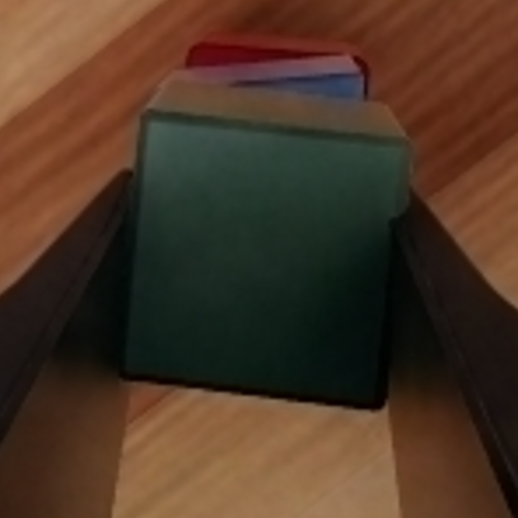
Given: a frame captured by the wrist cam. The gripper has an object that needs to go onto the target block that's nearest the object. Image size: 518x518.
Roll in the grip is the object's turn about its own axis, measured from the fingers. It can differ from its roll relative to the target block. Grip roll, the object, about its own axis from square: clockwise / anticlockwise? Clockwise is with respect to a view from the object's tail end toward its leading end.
Clockwise
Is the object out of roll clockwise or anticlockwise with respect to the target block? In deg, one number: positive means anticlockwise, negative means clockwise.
-10.8
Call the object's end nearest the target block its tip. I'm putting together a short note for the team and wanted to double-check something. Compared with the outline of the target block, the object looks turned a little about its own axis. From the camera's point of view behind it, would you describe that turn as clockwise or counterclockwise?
Clockwise
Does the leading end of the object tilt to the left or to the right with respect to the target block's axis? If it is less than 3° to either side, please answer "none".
none
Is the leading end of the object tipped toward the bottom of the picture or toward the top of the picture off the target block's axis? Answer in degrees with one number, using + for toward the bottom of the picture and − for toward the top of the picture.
-0.8
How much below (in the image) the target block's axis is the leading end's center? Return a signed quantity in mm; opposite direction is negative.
0.1
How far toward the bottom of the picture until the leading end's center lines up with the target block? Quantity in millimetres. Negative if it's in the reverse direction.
-0.1
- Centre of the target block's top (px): x=264, y=188
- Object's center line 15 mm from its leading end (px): x=263, y=229
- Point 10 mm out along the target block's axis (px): x=263, y=203
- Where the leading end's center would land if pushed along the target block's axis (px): x=266, y=189
